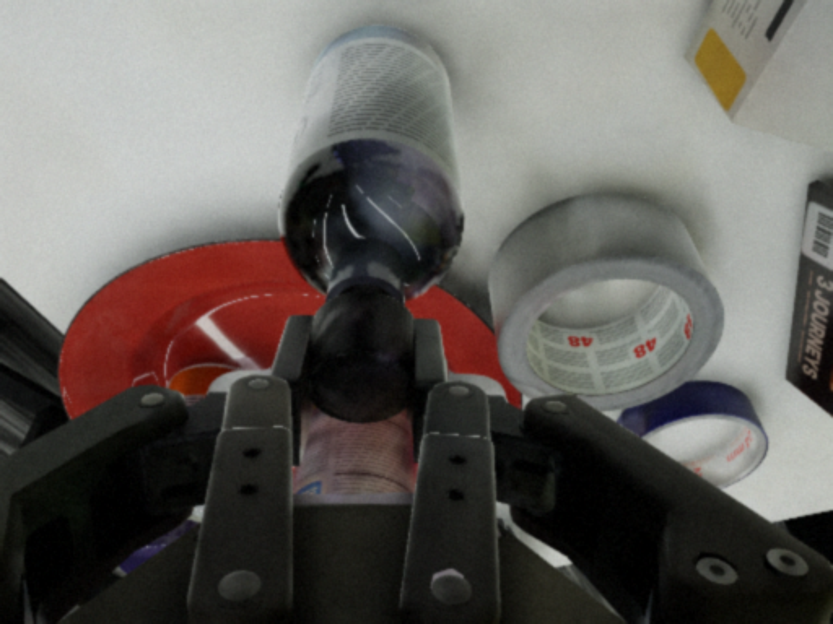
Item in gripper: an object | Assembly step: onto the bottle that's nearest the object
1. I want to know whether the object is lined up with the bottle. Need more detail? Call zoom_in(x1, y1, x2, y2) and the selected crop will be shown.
zoom_in(220, 160, 490, 430)
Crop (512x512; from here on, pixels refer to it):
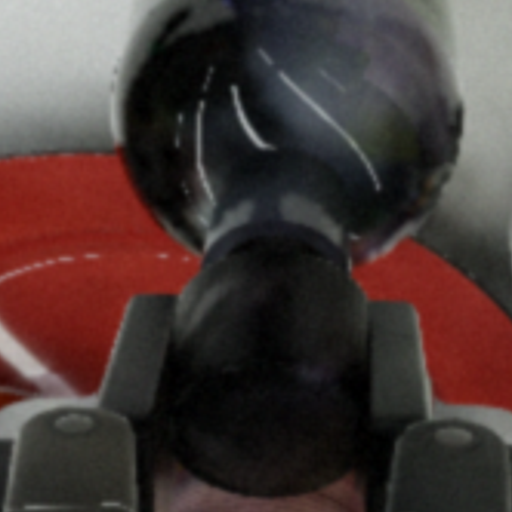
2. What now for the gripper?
Move the object 0.62 cm away from the camera. Then slide it straight on.
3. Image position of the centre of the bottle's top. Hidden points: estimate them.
[276, 277]
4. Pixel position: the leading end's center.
[274, 322]
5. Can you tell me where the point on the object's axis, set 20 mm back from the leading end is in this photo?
[269, 431]
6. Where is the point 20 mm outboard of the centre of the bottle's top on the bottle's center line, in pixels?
[269, 375]
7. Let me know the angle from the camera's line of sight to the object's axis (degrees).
43.0°
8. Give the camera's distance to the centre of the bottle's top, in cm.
19.4 cm
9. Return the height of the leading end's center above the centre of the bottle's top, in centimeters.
1.59 cm
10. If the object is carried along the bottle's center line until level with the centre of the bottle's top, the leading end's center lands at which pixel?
[279, 246]
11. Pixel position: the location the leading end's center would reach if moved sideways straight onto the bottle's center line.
[270, 354]
